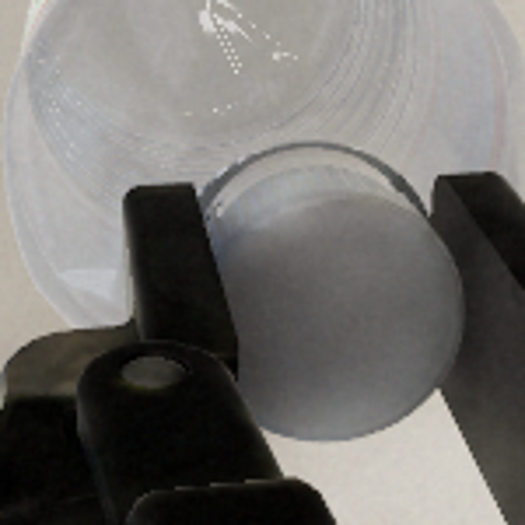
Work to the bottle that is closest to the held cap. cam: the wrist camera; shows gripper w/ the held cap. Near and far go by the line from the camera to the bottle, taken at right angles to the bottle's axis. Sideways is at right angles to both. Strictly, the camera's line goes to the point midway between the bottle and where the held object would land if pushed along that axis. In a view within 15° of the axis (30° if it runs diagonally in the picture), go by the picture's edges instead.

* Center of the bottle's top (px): (299, 237)
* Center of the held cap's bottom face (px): (302, 267)
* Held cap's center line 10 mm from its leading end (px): (320, 300)
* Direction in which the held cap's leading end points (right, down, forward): [0.01, -0.28, 0.96]
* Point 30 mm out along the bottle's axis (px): (341, 339)
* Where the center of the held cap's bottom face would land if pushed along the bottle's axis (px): (298, 256)
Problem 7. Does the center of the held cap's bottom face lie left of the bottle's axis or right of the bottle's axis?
Left
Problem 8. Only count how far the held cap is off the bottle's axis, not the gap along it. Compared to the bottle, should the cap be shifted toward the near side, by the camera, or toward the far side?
Toward the near side, 1.9 mm.
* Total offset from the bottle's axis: 2.0 mm
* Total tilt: 2°
